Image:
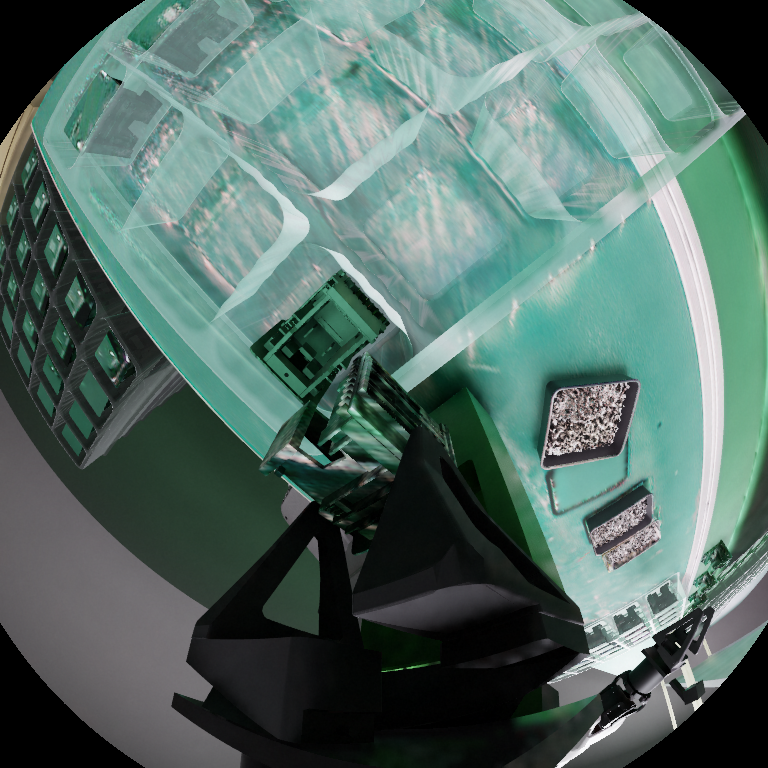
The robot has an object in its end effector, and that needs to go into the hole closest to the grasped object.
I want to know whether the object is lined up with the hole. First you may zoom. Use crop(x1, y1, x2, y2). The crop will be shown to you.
crop(180, 330, 550, 700)
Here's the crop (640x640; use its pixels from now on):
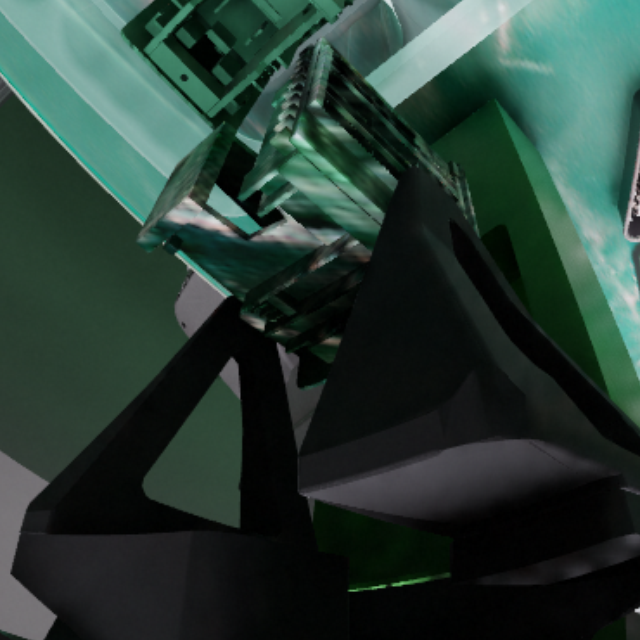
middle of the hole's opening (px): [432, 339]
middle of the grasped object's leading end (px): [386, 279]
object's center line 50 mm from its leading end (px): [246, 161]
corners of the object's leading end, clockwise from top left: [316, 259], [463, 162], [496, 308], [297, 402]
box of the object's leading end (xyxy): [297, 162, 496, 402]
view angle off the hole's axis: 50°
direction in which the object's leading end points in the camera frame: [0.67, 0.68, 0.31]
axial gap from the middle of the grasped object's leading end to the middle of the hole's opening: 0.0250 m
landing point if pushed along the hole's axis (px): [442, 324]
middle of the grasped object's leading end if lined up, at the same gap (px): [374, 294]
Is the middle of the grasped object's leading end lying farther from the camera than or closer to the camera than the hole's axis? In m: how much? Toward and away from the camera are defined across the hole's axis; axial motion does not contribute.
farther, 0.0006 m
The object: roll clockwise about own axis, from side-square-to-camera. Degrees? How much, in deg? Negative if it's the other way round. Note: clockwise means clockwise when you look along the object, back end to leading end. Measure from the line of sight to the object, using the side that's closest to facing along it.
33
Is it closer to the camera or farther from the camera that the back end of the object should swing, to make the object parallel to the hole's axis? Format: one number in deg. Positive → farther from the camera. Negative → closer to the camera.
2
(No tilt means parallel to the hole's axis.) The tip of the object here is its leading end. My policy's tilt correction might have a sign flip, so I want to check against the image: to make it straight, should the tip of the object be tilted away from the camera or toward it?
The tip should be tilted toward the camera.
